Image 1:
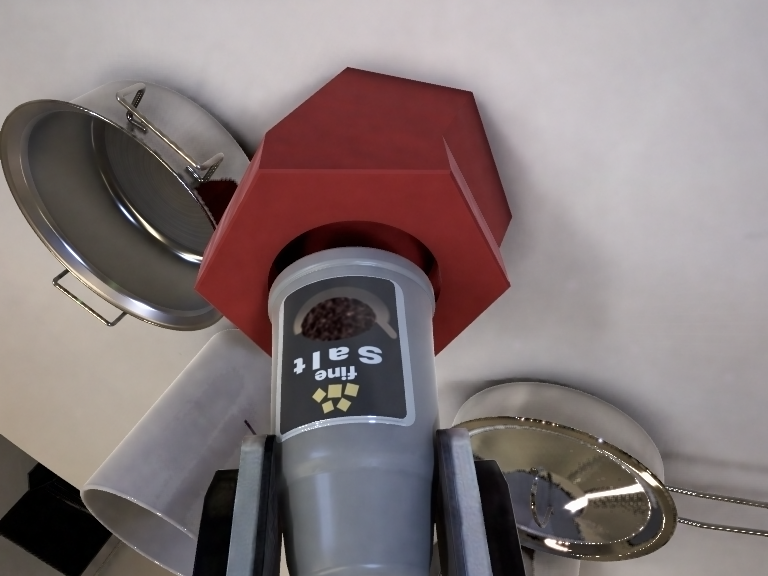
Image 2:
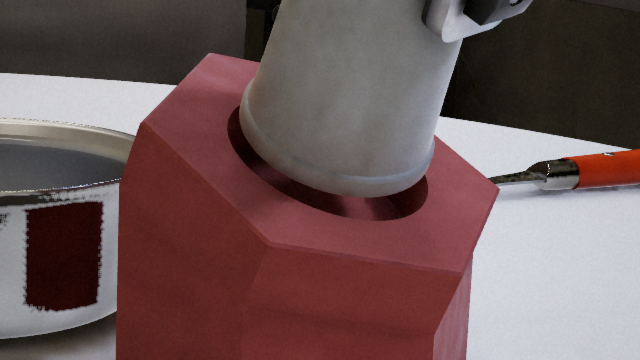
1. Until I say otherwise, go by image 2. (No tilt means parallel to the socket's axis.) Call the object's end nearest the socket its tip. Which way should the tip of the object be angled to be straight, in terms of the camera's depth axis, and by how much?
Toward the camera, 6°
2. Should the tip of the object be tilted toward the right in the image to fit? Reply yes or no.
no
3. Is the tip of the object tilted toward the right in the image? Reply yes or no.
yes
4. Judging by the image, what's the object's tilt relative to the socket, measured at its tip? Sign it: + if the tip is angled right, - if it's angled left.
4°
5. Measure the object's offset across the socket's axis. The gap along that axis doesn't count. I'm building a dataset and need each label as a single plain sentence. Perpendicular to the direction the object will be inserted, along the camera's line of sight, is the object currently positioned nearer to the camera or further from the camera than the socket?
It is positioned further from the camera.
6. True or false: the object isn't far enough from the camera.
False
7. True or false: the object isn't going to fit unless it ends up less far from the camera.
True
